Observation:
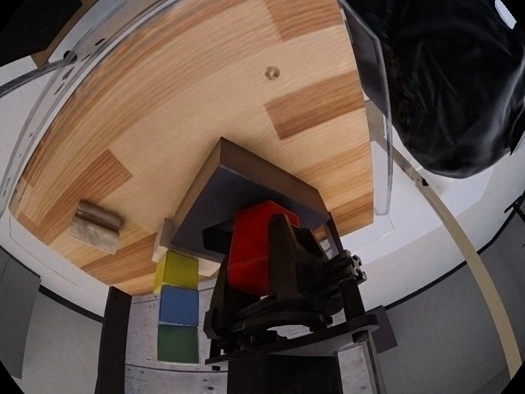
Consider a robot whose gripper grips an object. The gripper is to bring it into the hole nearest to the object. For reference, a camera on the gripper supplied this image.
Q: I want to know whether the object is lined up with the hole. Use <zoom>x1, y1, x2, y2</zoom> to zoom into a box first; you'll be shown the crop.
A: <zoom>160, 120, 420, 380</zoom>
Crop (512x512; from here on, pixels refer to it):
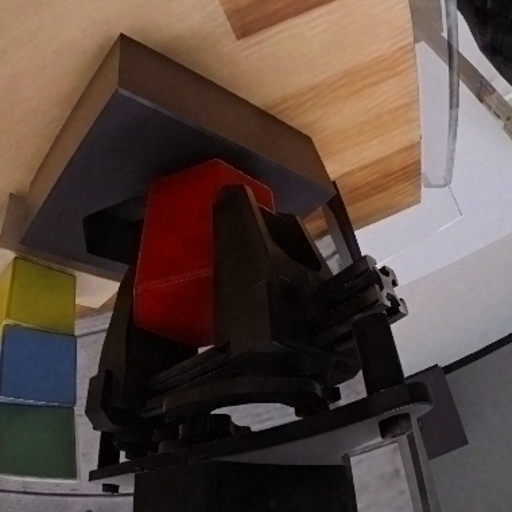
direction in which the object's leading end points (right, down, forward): [0.01, -0.61, 0.79]
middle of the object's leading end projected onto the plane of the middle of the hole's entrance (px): (205, 192)
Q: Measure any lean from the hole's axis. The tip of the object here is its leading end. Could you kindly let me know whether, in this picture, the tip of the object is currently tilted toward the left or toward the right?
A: The tip is tilted toward the right.
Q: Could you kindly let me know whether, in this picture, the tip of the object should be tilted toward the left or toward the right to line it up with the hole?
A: The tip should be tilted toward the left.
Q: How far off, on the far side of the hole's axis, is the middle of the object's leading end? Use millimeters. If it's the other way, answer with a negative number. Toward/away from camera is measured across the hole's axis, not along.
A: -20.2
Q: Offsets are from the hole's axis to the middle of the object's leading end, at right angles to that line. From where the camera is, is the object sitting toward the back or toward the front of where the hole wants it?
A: front
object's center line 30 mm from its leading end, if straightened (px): (223, 289)
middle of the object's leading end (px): (207, 208)
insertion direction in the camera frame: [-0.13, -0.68, 0.72]
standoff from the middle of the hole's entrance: 6.9 mm
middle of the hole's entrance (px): (137, 235)
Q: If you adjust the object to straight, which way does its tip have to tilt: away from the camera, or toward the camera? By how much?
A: Toward the camera, 5 degrees
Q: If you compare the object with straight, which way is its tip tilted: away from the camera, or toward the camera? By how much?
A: Away from the camera, 5 degrees
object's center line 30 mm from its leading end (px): (208, 285)
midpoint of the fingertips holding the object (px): (201, 244)
